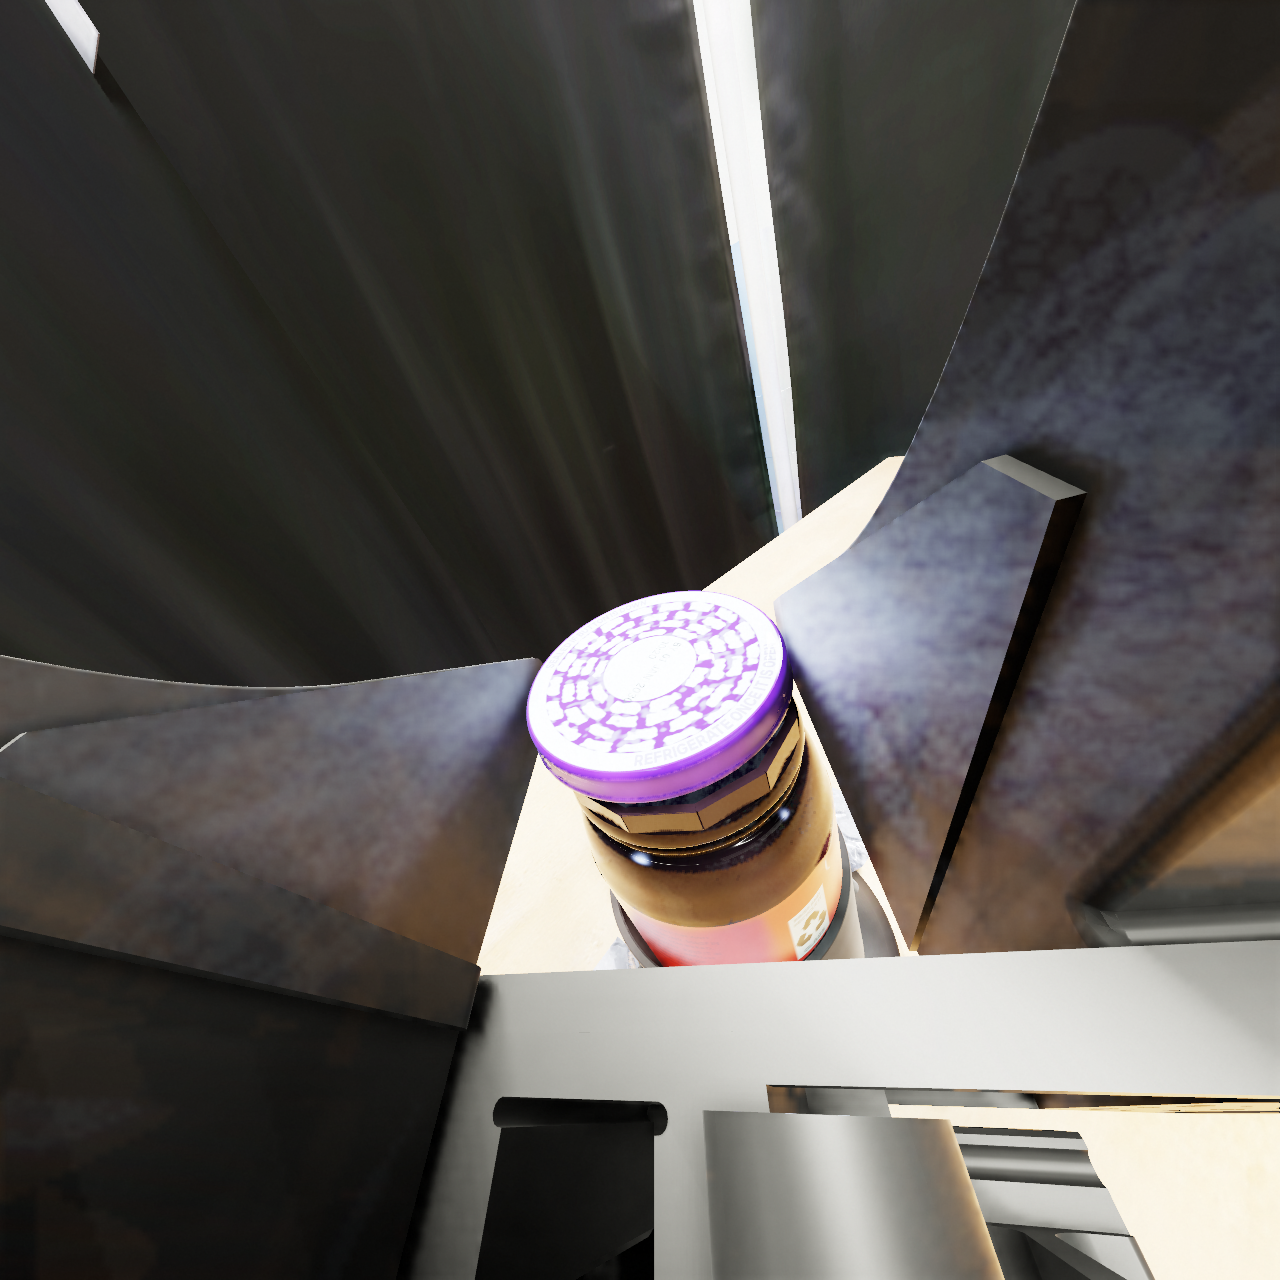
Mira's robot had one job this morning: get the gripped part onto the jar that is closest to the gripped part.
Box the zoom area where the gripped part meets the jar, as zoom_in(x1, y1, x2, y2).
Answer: zoom_in(430, 510, 880, 960)
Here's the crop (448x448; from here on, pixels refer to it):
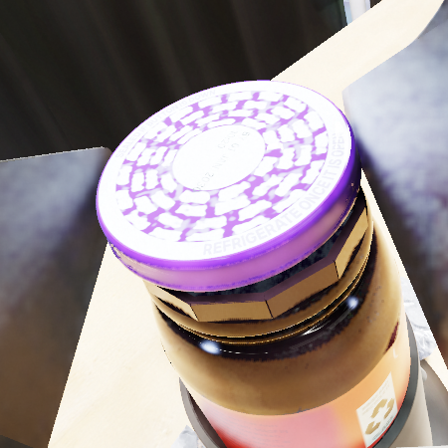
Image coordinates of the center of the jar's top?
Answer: [239, 197]
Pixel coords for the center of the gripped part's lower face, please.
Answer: [225, 175]
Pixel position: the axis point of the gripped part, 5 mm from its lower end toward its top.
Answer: [220, 161]
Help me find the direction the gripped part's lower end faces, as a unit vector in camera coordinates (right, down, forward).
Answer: [0.30, 0.77, 0.56]
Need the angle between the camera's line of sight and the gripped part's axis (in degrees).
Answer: 49°
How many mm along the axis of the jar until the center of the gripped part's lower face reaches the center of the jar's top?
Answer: 4.0 mm
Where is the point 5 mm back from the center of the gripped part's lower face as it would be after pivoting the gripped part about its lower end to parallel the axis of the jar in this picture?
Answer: [220, 160]
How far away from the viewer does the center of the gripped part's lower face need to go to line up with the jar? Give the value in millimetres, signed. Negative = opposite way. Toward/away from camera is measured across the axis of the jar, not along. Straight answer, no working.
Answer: -5.2
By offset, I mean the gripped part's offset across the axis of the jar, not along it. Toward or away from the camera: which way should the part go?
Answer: Toward the camera
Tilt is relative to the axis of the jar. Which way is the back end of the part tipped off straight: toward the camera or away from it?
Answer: The back end is tipped toward the camera.
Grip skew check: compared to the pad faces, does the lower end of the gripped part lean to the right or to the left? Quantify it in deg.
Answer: Left, 1°
